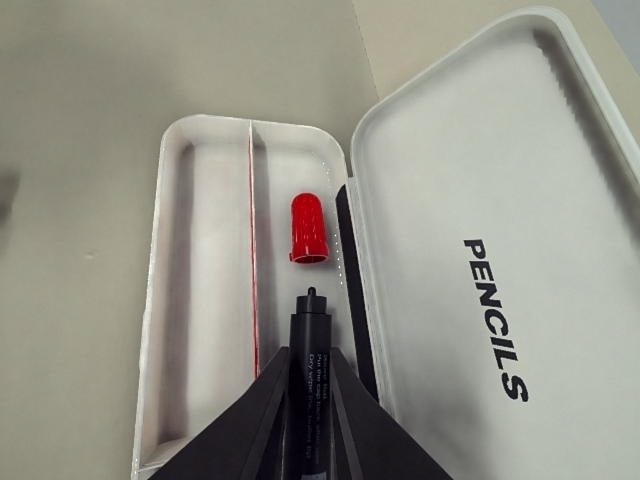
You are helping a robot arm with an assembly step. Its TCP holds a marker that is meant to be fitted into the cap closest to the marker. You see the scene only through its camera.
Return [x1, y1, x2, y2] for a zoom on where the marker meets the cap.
[230, 220, 410, 400]
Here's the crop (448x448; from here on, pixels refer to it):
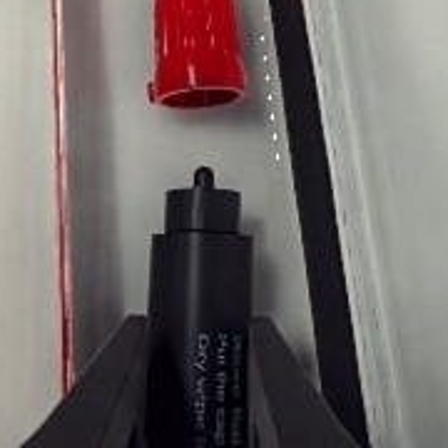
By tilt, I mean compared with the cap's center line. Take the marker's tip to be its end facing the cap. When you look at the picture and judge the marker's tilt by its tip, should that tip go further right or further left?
The tip should go further left.
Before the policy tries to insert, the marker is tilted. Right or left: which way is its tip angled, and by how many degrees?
Right, 6 degrees
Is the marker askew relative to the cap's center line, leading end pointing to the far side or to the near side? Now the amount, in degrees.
Far side, 2°
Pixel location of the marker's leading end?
(204, 165)
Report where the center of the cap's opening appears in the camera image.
(200, 98)
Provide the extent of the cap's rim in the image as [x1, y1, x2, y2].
[161, 88, 239, 107]
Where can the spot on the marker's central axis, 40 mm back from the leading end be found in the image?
(197, 412)
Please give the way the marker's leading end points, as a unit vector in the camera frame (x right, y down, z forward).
[0.02, -0.94, 0.34]
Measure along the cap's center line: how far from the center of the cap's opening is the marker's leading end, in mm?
13.0 mm
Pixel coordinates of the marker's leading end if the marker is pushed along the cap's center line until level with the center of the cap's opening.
(198, 96)
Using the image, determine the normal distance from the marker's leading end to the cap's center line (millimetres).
2.4 mm
